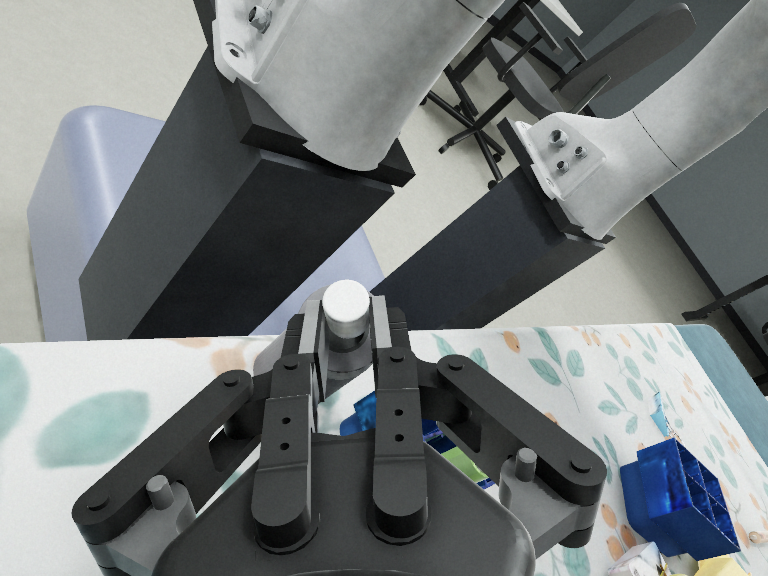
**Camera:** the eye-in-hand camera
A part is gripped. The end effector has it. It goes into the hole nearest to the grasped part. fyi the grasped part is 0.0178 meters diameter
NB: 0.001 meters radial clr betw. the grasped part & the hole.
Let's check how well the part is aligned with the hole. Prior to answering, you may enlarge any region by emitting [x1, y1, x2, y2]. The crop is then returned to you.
[290, 250, 400, 360]
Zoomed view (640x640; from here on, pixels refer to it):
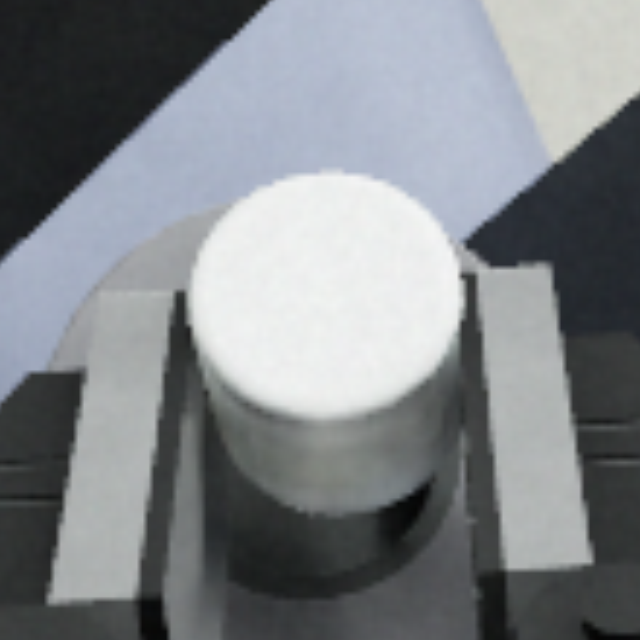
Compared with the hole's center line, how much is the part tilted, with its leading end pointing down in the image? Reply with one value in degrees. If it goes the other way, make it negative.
7
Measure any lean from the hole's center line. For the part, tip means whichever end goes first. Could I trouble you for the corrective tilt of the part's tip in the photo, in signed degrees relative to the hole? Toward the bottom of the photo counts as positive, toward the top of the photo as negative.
-7°
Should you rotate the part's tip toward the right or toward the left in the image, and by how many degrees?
Toward the left, 8°
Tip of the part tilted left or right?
Right
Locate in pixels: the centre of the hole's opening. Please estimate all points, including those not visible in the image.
[305, 444]
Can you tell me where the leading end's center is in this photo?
[341, 397]
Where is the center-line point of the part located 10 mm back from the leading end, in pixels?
[332, 340]
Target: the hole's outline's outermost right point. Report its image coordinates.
[439, 449]
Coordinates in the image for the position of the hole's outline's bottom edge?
[302, 576]
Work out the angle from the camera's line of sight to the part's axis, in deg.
23°
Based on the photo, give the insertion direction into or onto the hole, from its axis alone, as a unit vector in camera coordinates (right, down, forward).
[-0.14, 0.31, 0.94]
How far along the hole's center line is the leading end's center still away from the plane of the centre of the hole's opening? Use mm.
Hard to tell when looking along the axis: roughly 0 to 24 mm. A look from the side would help.
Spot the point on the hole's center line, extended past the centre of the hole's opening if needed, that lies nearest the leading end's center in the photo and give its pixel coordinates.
[317, 404]
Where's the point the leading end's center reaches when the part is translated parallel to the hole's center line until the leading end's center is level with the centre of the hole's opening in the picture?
[329, 437]
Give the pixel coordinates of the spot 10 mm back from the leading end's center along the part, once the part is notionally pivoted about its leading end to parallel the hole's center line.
[353, 359]
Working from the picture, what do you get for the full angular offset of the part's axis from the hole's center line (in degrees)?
11°
